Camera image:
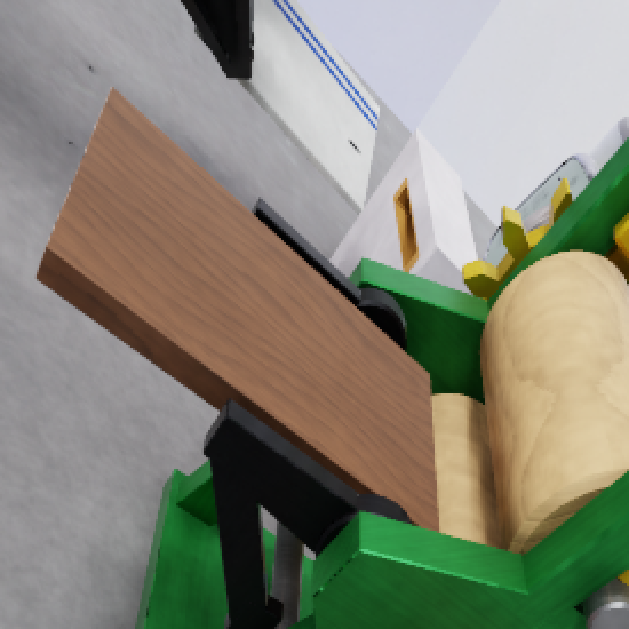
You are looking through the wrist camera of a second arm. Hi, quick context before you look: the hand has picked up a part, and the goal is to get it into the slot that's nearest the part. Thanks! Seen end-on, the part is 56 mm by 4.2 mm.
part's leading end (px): (369, 162)
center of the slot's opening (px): (405, 225)
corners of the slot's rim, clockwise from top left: (406, 184), (417, 251), (404, 268), (395, 201)
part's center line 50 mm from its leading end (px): (293, 70)
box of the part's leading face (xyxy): [358, 109, 381, 215]
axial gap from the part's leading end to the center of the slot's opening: 23 mm
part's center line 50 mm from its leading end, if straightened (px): (286, 75)
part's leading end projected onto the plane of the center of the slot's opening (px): (403, 197)
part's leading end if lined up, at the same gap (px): (371, 190)
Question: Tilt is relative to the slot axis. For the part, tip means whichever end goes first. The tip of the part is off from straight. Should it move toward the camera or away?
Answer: toward
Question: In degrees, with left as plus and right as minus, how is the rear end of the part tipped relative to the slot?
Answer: -4°
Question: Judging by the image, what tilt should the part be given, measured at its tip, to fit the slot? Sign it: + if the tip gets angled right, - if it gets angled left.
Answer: 4°
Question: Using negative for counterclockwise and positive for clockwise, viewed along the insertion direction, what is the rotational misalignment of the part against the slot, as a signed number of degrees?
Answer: +21°
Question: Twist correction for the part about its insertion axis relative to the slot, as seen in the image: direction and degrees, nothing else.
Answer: counterclockwise 21°
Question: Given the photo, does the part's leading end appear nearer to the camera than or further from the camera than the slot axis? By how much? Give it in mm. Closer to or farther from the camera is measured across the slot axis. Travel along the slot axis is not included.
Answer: Can't tell exactly from this view: somewhere between 14 mm further and 27 mm further. A closer look or another angle would help.
